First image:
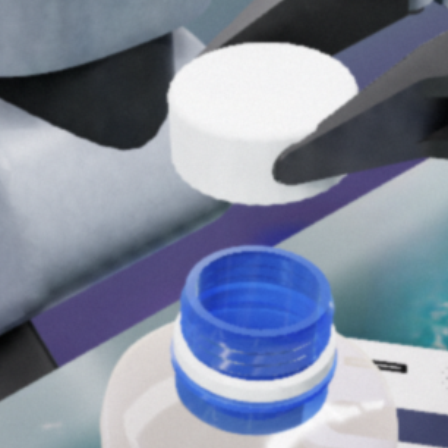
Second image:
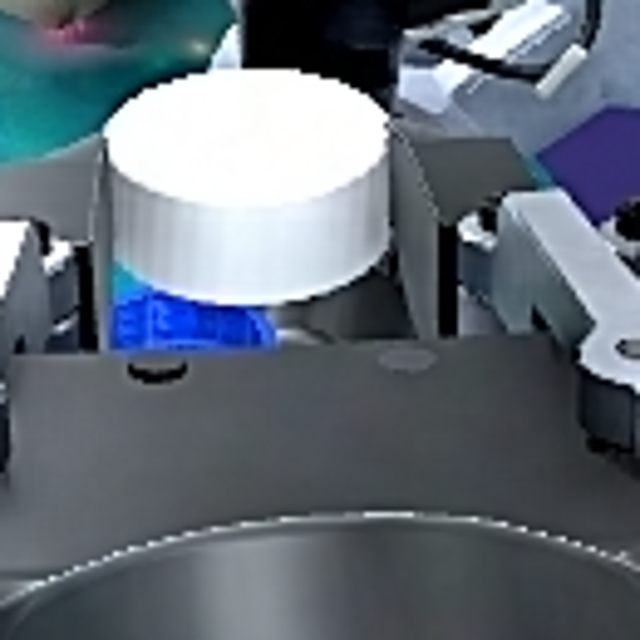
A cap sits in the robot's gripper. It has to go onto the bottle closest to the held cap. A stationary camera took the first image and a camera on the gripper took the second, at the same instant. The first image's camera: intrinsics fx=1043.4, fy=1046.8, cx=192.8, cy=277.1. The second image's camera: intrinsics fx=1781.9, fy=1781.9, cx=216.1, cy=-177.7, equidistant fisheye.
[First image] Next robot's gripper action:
Swing the cap's rear end 4° right and 2° to the far side, pivoting on its leading end. Shift the cap 1 mm right and 13 mm to the near side. Then slide it straight on.
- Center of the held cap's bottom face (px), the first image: (262, 151)
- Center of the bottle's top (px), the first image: (258, 288)
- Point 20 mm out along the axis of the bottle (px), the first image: (264, 207)
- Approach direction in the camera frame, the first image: [-0.02, 0.79, 0.61]
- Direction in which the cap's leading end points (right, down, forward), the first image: [0.05, 0.76, 0.64]
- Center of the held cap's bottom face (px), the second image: (250, 230)
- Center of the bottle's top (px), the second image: (171, 347)
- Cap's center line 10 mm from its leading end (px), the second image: (248, 163)
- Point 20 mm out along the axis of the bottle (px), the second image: (163, 232)
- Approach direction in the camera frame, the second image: [0.04, 0.93, 0.37]
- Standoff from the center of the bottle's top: 24 mm
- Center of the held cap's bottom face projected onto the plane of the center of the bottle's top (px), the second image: (255, 374)
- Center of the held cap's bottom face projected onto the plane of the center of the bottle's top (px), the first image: (255, 249)
